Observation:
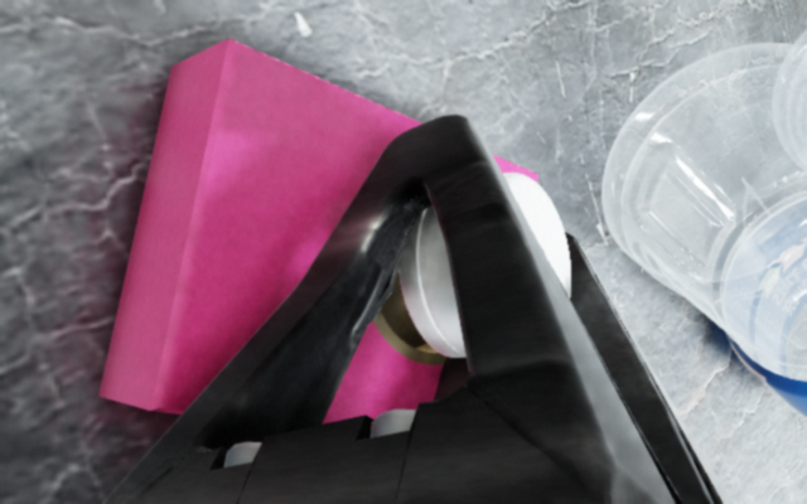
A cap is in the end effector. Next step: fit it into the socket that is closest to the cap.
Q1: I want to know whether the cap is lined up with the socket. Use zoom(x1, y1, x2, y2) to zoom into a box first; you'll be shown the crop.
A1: zoom(260, 40, 660, 440)
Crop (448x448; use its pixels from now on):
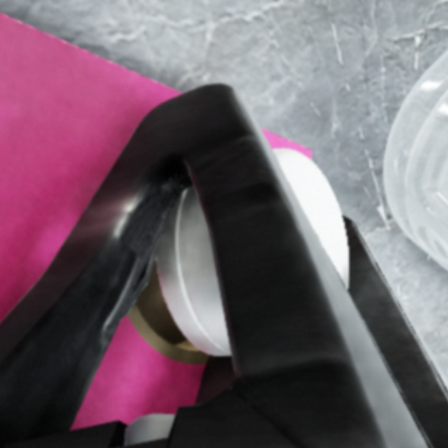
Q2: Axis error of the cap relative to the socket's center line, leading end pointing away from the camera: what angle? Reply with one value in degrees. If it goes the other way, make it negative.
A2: -13.8
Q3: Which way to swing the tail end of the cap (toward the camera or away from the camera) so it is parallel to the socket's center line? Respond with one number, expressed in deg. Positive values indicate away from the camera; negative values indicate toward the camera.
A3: -13.8
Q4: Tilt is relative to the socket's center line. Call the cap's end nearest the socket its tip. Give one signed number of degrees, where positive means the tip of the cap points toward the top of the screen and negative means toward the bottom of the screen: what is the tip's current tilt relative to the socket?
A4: -5.3
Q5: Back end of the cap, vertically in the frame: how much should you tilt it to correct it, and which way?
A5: 5.3°, down
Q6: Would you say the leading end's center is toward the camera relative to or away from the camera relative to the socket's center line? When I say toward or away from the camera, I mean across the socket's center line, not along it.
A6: Toward
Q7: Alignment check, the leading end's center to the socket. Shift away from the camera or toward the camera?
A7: Away
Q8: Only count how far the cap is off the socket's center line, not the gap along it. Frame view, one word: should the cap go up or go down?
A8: up
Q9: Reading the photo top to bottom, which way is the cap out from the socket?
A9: Toward the bottom
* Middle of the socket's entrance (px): (200, 255)
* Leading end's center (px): (213, 259)
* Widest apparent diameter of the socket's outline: 189 px
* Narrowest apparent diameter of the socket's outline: 141 px
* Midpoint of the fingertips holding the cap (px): (254, 182)
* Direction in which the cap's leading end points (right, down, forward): [-0.79, 0.13, 0.59]
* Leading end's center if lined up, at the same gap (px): (244, 254)
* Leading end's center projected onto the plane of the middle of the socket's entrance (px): (170, 260)
